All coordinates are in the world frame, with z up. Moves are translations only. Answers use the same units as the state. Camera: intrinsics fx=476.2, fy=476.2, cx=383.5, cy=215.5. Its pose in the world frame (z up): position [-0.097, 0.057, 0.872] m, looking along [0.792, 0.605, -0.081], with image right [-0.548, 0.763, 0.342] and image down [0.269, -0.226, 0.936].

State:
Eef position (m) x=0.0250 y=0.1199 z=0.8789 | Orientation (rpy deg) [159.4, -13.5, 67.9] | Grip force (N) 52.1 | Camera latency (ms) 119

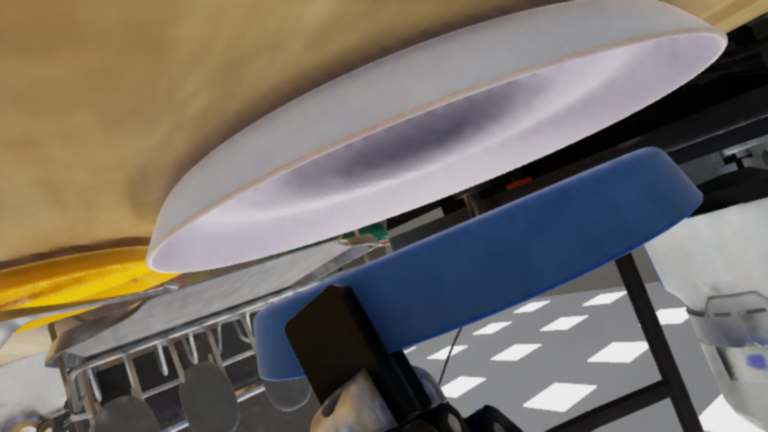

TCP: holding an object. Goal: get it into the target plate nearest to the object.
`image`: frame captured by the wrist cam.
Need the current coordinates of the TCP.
x=0.0250 y=0.1199 z=0.8789
